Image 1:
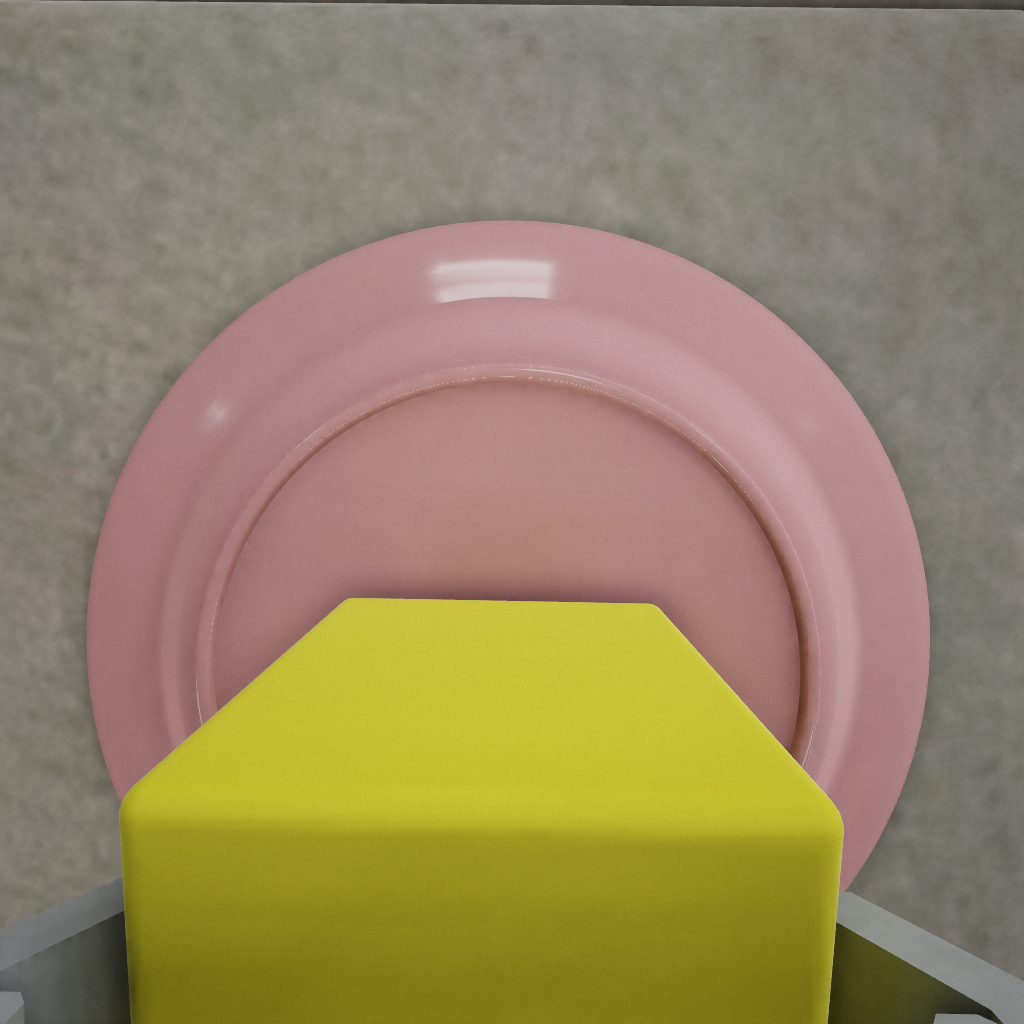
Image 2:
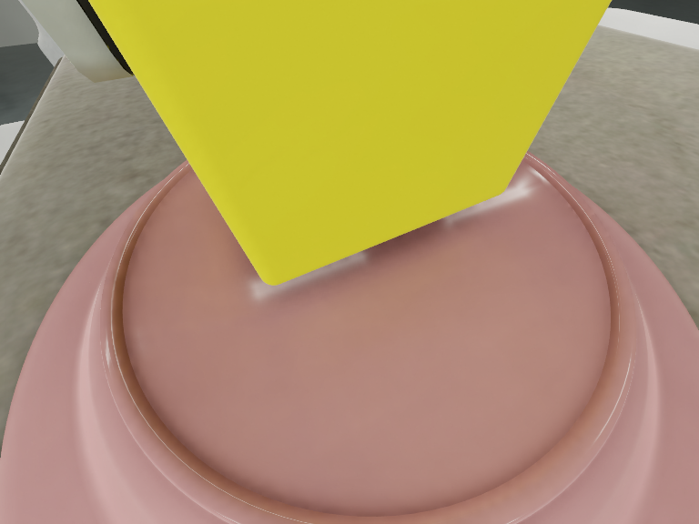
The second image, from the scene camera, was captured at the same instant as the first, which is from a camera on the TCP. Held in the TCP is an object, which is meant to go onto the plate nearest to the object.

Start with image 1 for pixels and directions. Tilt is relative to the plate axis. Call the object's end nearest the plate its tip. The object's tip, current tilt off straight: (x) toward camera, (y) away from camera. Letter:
x
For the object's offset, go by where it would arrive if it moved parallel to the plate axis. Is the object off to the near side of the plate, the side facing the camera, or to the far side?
far
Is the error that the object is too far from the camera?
Yes
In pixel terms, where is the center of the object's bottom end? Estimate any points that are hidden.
(498, 751)
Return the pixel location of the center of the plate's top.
(508, 676)
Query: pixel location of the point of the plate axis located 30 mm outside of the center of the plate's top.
(506, 741)
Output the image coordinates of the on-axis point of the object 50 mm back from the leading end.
(483, 996)
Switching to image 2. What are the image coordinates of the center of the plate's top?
(359, 214)
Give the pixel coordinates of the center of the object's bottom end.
(343, 171)
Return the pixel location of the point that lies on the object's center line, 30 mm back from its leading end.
(333, 23)
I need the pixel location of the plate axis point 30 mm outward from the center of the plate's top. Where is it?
(362, 86)
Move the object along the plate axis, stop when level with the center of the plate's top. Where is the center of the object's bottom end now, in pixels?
(344, 185)
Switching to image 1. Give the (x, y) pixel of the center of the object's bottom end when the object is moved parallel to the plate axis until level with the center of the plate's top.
(499, 740)
